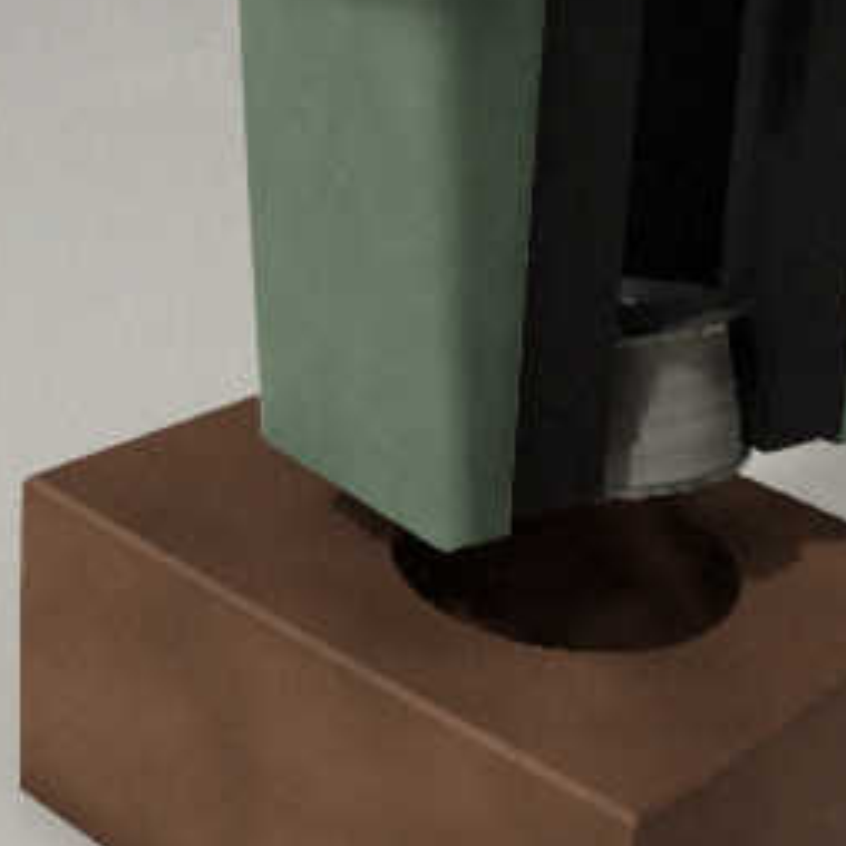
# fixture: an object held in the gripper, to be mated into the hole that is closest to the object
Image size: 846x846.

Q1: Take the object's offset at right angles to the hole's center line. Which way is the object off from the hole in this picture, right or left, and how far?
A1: Right, 1 mm
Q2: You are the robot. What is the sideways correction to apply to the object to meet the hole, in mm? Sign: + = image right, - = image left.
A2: -1 mm
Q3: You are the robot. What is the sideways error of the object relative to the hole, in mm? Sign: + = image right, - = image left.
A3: +1 mm
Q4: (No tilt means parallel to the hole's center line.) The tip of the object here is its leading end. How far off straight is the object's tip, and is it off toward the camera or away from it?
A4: 11.0°, toward the camera
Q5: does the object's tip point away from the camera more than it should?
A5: no
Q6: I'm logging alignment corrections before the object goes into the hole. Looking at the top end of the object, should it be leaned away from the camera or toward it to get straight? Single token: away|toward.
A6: toward
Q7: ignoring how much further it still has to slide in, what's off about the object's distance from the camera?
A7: it's too far
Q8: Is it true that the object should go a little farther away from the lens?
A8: No
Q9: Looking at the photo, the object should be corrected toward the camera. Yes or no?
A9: Yes
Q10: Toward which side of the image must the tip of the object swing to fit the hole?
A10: Left
